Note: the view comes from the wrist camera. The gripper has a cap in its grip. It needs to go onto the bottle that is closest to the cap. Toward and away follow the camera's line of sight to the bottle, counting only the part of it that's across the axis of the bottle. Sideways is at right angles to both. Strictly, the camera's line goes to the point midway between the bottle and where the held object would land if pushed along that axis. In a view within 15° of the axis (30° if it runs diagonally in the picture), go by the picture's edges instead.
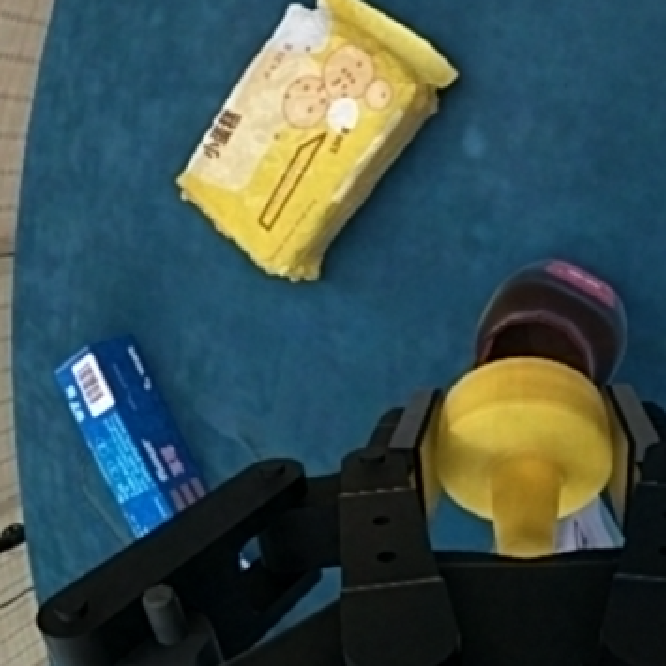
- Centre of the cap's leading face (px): (523, 423)
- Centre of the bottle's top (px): (531, 375)
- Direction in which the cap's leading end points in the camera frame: [0.04, -0.55, 0.84]
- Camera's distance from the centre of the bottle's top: 18.5 cm
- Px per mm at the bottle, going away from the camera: 3.3
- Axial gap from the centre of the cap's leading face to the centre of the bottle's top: 31.4 mm
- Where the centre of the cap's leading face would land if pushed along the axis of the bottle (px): (538, 391)
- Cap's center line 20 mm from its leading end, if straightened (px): (510, 451)
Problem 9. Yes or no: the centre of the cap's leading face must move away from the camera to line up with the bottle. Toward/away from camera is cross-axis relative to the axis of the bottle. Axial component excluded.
No
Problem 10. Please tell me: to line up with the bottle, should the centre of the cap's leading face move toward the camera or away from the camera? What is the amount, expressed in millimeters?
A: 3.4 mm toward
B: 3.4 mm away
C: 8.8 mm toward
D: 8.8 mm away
A
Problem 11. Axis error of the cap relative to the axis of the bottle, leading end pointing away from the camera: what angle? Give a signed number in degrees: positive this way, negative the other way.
-19
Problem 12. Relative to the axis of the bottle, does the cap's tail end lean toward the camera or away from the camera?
Away
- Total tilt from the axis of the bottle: 26°
